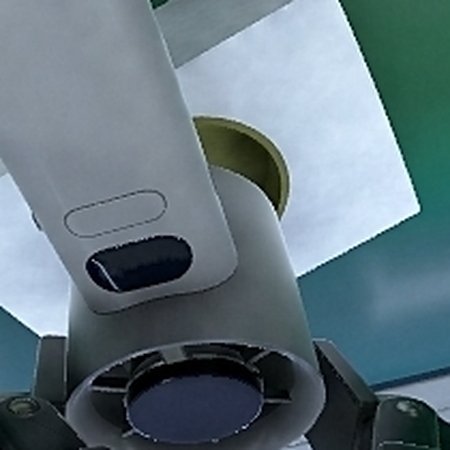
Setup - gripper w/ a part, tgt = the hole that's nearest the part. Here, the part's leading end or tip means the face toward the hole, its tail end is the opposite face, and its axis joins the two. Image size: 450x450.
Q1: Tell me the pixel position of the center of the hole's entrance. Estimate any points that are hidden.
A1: [181, 210]
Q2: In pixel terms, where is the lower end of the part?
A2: [176, 240]
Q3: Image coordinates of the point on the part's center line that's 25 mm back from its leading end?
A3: [184, 314]
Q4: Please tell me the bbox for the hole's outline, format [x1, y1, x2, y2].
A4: [75, 124, 281, 282]
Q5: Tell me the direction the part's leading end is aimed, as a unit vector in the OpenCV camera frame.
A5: [0.00, -0.73, 0.68]
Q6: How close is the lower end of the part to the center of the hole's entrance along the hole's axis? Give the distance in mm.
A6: 8.1 mm
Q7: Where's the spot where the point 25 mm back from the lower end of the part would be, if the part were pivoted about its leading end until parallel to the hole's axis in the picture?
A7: [199, 313]
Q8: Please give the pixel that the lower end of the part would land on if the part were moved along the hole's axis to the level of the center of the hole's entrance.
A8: [169, 220]
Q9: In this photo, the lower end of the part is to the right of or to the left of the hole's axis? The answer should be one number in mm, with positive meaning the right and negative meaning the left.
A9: -3.9
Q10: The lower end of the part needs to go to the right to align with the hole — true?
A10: Yes
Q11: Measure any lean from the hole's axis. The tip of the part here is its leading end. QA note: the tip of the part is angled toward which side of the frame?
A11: Right
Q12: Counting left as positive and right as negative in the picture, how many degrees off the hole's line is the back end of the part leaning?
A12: 8°
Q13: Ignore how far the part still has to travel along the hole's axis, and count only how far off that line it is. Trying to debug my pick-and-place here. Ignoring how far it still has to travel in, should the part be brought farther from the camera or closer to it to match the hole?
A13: Closer
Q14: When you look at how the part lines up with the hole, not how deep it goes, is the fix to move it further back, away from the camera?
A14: No
